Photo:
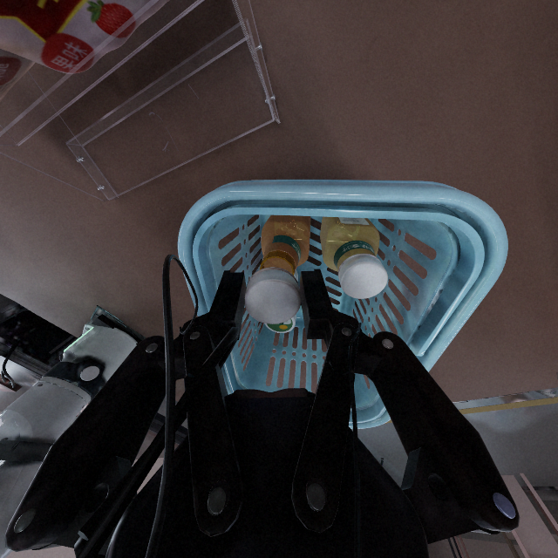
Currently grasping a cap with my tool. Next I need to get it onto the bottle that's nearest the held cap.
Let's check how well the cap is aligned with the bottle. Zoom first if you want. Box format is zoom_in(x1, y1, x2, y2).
zoom_in(200, 220, 320, 340)
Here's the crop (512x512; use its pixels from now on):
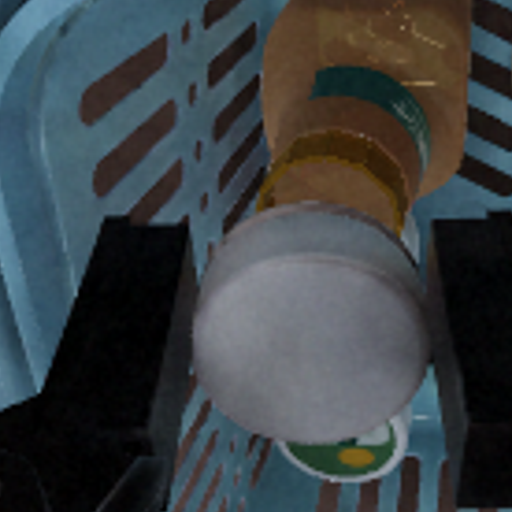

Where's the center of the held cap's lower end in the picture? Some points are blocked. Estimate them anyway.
(311, 298)

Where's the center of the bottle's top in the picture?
(327, 223)

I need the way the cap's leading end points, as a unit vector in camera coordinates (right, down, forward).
[-0.02, -0.52, 0.86]

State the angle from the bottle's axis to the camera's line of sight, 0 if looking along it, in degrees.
32.0

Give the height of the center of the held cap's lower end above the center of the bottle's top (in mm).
35.7

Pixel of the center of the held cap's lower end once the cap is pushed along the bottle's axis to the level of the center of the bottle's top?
(341, 201)

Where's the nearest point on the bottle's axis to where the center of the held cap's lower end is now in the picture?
(296, 323)

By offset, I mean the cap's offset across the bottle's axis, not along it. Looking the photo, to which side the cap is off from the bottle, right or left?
Right

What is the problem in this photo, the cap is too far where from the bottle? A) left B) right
B

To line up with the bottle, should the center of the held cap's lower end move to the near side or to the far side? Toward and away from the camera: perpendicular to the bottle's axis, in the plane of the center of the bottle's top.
far side

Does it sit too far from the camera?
No.

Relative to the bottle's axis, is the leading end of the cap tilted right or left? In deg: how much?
8.8 degrees left

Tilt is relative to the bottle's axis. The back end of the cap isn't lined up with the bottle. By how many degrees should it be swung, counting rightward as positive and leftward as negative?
-8.8°

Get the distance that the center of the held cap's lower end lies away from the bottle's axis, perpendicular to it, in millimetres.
6.6
